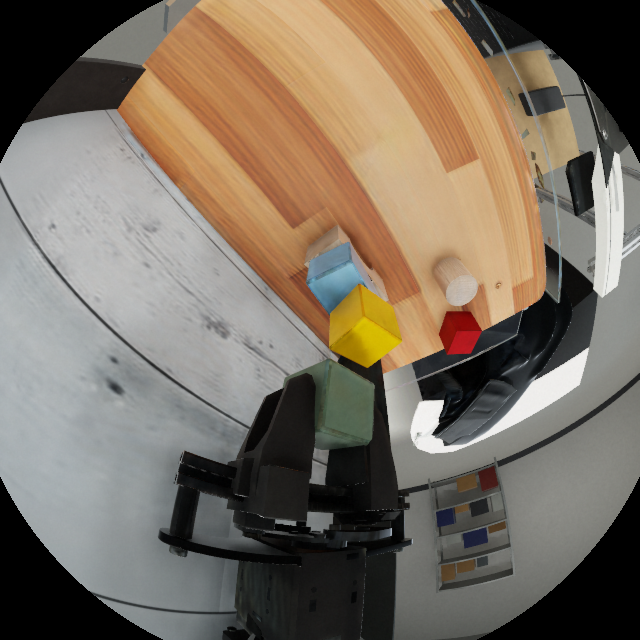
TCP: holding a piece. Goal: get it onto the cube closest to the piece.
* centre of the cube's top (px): (366, 345)
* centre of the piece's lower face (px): (329, 380)
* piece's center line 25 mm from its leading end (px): (322, 434)
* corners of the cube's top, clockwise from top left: (327, 349), (363, 316), (404, 341), (367, 369)
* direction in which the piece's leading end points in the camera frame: [0.12, -0.76, 0.64]
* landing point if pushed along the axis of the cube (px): (329, 344)
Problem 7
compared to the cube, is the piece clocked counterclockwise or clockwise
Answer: clockwise
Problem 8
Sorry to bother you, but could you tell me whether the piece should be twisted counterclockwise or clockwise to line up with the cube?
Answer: Counterclockwise
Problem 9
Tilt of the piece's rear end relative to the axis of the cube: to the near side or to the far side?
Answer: far side
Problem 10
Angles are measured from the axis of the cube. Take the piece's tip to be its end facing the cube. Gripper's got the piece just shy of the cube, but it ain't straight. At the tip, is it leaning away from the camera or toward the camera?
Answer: Toward
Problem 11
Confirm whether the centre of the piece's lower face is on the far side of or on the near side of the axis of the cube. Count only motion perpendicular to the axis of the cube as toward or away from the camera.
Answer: near side
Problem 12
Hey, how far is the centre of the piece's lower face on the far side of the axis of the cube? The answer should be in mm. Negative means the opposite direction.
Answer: -3
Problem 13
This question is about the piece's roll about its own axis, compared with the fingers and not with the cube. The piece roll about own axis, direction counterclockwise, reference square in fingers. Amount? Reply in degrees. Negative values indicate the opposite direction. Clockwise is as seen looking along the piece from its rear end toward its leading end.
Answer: -6
